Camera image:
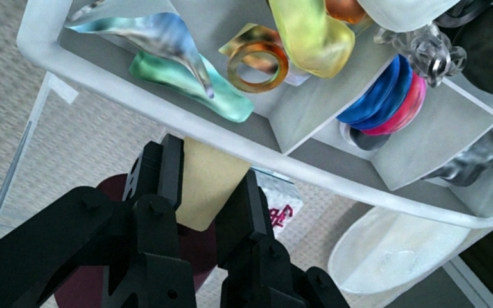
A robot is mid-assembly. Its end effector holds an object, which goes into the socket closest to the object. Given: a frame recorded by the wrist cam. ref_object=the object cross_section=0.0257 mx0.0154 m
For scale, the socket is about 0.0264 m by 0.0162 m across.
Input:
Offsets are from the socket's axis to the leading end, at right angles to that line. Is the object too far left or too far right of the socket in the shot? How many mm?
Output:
Right, 4.2 mm
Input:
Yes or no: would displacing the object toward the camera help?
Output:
No
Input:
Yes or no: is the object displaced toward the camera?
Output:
Yes
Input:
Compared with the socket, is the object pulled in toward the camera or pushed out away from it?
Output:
Pulled in
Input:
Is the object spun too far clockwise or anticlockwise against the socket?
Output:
clockwise
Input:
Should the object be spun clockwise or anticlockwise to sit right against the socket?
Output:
anticlockwise
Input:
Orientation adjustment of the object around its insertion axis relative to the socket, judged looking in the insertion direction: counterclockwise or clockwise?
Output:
counterclockwise
